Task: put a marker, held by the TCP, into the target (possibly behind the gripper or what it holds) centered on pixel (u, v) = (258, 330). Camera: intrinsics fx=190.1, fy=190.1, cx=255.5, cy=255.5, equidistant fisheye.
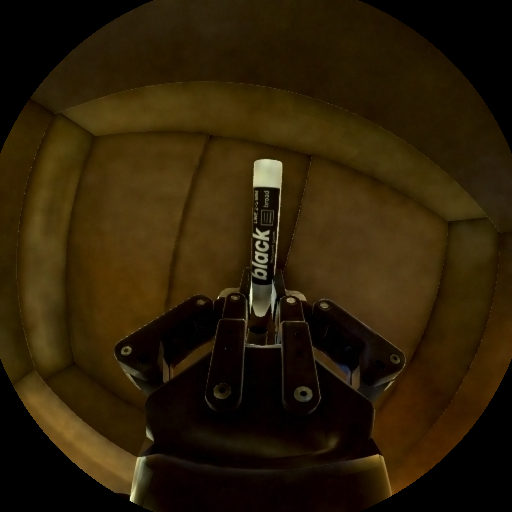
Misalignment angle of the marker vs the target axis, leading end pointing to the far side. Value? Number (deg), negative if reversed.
12
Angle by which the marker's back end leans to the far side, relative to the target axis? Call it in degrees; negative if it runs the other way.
-12
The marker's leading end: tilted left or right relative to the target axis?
Right
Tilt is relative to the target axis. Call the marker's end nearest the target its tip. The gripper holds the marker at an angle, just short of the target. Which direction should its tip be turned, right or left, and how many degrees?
Left, 4 degrees
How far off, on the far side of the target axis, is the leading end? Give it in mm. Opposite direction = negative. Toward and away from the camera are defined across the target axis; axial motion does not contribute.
0
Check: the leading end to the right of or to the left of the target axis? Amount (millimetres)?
0 mm
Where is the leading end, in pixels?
[260, 313]
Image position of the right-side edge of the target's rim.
[267, 331]
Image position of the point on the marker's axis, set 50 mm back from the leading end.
[263, 251]
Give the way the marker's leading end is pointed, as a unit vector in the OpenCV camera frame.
[-0.04, 0.96, 0.26]
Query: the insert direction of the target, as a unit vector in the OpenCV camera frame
[-0.12, 0.99, 0.06]
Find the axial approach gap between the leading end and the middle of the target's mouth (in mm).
14 mm
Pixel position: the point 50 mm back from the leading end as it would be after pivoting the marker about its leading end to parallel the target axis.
[268, 249]
